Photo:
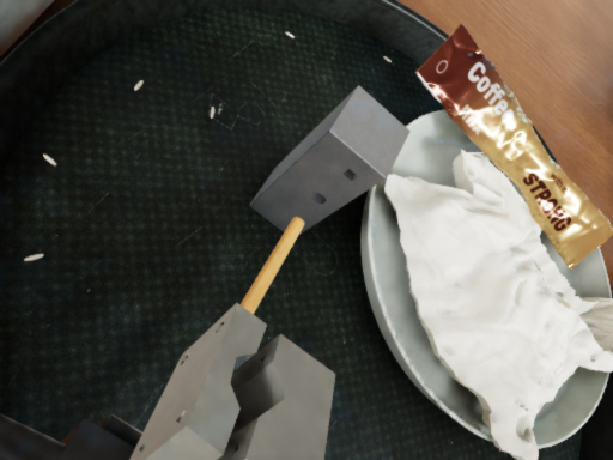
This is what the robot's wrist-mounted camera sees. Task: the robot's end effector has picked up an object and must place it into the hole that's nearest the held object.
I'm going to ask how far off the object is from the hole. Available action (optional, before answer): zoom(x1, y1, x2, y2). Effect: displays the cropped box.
zoom(260, 160, 380, 280)
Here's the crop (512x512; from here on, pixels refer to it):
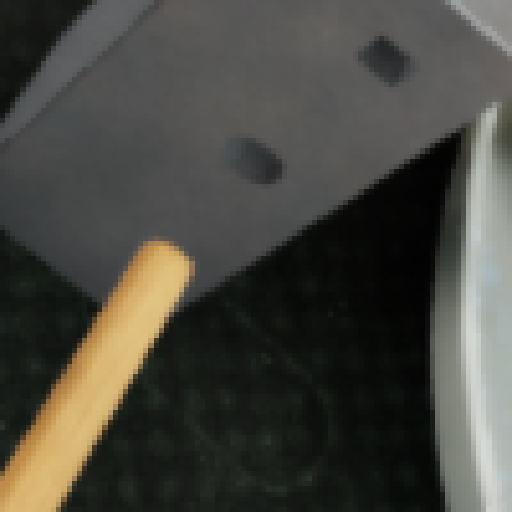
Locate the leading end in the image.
x=170, y=254
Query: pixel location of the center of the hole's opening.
x=252, y=160
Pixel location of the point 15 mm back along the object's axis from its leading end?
x=98, y=375
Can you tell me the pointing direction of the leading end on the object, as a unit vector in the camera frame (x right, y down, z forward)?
[0.43, -0.74, 0.52]
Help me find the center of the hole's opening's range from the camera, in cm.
19.8 cm
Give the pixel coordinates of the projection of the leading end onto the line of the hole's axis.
x=210, y=231
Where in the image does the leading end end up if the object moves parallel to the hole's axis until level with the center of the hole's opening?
x=211, y=185
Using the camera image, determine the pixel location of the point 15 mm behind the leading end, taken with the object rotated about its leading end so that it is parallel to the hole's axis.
x=96, y=375
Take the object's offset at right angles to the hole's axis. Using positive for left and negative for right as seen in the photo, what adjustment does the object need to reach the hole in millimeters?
-2 mm
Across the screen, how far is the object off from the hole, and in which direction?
2 mm to the left
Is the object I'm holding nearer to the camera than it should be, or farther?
It's farther than it should be.
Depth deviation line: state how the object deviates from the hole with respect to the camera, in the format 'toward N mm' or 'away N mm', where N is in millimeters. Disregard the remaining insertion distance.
away 7 mm
